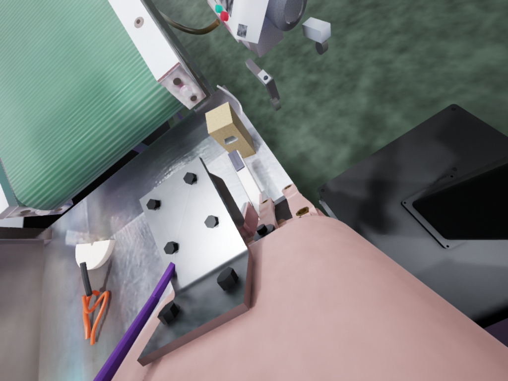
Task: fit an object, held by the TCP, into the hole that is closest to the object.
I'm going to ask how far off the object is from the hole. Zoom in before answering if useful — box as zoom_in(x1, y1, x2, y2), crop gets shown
zoom_in(170, 110, 270, 210)
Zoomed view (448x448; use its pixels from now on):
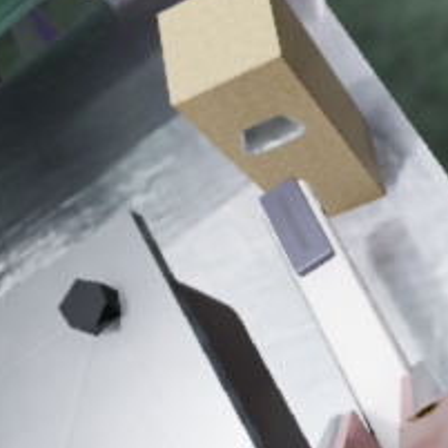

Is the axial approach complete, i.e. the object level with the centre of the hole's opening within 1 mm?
no
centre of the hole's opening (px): [269, 134]

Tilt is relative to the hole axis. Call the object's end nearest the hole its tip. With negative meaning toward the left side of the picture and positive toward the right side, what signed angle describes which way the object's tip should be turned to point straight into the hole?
+13.4°

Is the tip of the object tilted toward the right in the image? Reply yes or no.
no
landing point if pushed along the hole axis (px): [267, 128]

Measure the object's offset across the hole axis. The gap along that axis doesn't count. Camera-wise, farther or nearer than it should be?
Nearer

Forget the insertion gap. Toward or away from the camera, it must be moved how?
Away from the camera
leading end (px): [280, 193]
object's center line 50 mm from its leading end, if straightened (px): [312, 353]
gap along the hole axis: 23 mm

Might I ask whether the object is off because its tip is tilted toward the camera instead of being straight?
No

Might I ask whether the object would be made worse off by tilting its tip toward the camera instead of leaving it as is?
No
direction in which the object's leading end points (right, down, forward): [-0.43, -0.82, 0.38]
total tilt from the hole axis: 14.0 deg
